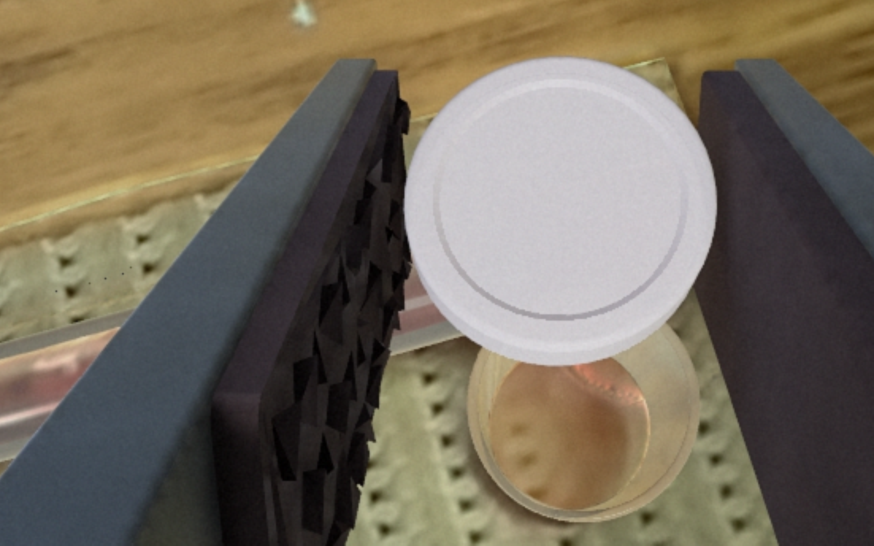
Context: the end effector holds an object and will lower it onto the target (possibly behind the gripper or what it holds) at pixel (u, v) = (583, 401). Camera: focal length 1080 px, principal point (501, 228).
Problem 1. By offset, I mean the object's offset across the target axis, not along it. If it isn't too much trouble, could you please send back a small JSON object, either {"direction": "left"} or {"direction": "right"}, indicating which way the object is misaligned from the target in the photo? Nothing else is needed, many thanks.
{"direction": "left"}

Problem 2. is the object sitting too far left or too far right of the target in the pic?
too far left

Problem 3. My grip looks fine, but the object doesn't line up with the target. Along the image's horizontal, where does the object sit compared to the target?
To the left of it.

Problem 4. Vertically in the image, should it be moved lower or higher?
Lower
